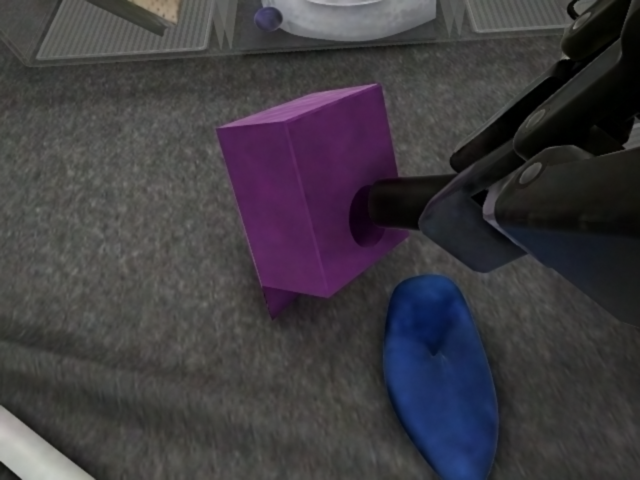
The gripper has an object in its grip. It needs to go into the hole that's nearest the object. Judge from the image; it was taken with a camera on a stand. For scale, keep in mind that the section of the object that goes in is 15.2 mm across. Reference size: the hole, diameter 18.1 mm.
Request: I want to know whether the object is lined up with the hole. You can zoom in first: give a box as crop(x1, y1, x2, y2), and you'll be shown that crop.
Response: crop(300, 110, 470, 280)
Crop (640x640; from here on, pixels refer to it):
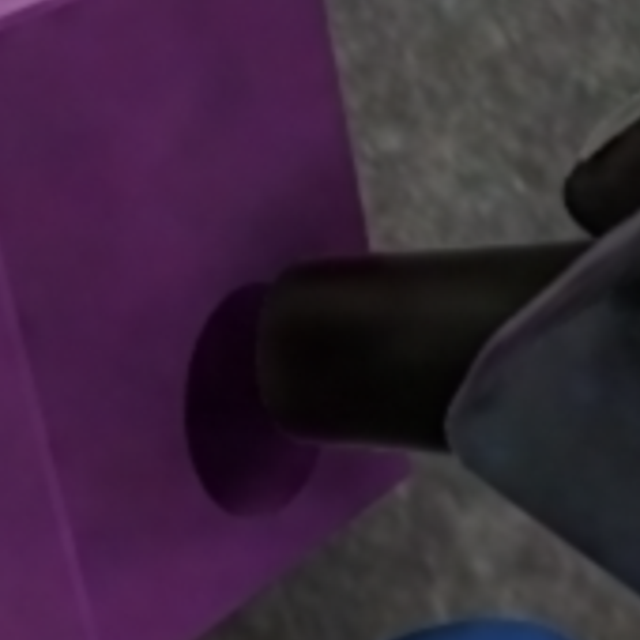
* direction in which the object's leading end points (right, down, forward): [-0.78, -0.05, 0.62]
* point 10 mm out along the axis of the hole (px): [370, 407]
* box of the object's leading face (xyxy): [253, 255, 354, 443]

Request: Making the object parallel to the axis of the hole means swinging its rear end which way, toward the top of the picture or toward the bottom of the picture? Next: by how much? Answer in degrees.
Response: down, 1°

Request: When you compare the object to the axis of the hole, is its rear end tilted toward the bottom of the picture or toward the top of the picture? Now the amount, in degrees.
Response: up, 1°
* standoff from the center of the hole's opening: 2.3 mm
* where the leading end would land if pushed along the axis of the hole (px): [281, 349]
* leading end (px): [305, 349]
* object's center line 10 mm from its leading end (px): [422, 350]

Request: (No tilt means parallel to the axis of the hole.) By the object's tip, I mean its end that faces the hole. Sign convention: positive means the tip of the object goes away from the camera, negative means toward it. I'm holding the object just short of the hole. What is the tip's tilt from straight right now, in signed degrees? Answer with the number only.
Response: -4

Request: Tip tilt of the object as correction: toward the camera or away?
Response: As correction, the tip should be tilted 4° away from the camera.
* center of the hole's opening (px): [259, 401]
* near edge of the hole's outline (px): [184, 399]

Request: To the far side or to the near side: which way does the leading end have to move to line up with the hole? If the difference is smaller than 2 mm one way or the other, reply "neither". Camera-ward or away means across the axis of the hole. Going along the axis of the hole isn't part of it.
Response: near side
